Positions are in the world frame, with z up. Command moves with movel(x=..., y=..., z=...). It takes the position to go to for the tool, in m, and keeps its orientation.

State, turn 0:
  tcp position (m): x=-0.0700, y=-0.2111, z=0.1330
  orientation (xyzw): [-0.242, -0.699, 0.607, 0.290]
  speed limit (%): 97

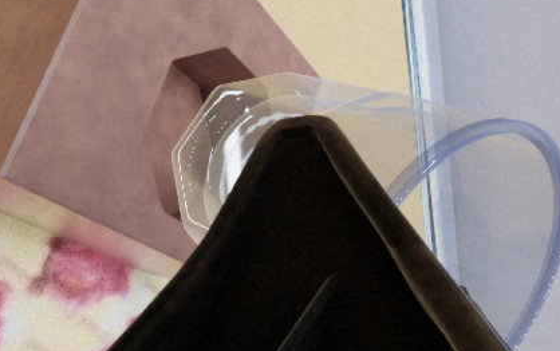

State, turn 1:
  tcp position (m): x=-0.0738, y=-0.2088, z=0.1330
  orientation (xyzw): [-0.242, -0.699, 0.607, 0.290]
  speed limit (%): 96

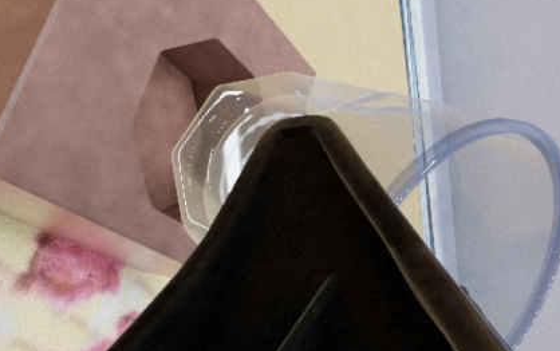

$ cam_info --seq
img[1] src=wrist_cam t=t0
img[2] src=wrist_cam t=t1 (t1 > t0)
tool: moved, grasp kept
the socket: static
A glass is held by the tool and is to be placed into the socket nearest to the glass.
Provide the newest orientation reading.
[-0.242, -0.699, 0.607, 0.290]

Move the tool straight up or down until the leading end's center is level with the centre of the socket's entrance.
movel(x=-0.0738, y=-0.2088, z=0.1080)
